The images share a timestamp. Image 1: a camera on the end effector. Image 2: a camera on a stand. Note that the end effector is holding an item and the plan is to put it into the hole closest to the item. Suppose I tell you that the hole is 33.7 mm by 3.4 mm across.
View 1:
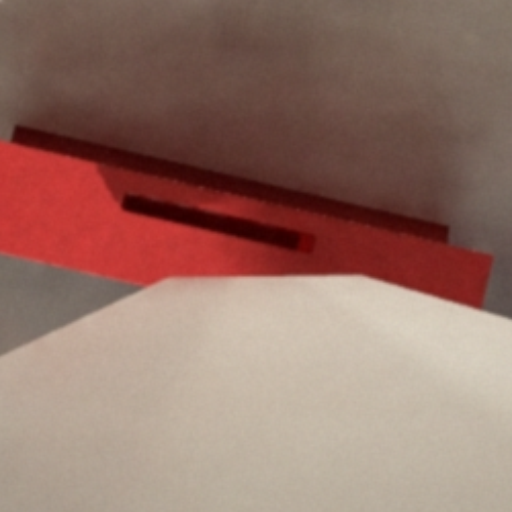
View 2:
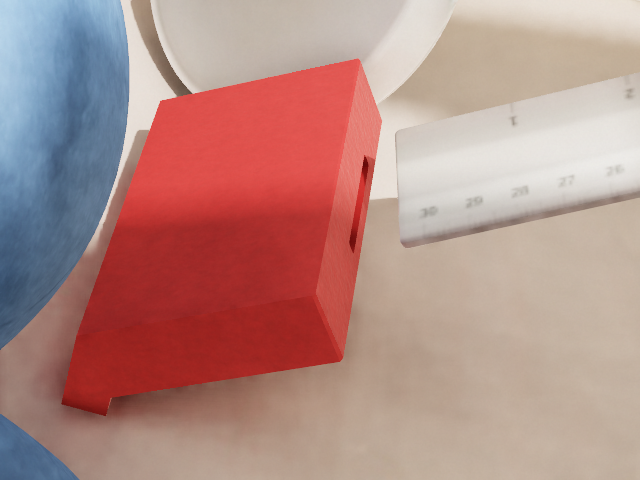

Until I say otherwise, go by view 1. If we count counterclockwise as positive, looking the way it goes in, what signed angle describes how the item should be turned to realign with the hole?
-14°
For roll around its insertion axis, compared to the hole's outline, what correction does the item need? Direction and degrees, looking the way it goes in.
Clockwise 14°
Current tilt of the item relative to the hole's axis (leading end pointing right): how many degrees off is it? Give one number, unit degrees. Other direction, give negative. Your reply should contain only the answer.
3
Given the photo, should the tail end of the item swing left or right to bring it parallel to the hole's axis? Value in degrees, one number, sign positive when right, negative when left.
3
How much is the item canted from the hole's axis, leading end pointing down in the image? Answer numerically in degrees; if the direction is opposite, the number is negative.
0
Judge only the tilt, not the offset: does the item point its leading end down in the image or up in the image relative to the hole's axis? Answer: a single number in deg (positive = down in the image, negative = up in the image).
0
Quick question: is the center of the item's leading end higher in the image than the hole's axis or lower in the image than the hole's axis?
Lower
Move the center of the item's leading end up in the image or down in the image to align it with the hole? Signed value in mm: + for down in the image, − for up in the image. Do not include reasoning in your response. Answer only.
-10
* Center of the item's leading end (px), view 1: x=265, y=284
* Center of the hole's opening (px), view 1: x=218, y=222
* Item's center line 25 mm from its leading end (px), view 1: x=266, y=287
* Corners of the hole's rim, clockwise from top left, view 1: x=124, y=190, x=316, y=235, x=312, y=254, x=119, y=209
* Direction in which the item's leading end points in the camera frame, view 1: [0.01, 0.00, 1.00]
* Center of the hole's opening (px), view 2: x=359, y=202
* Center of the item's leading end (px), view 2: x=397, y=188
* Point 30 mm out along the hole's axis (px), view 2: x=487, y=178
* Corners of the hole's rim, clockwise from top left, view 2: x=364, y=153, x=368, y=164, x=353, y=255, x=348, y=243
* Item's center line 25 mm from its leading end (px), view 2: x=509, y=163
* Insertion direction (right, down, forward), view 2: [-0.94, 0.17, 0.29]
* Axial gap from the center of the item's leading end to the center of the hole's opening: 12 mm
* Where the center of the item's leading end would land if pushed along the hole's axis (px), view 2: x=343, y=199
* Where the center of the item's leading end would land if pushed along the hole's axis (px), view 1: x=260, y=282
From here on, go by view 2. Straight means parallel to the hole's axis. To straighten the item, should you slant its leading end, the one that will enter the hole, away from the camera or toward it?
away
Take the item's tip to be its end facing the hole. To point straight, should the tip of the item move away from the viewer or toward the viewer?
away
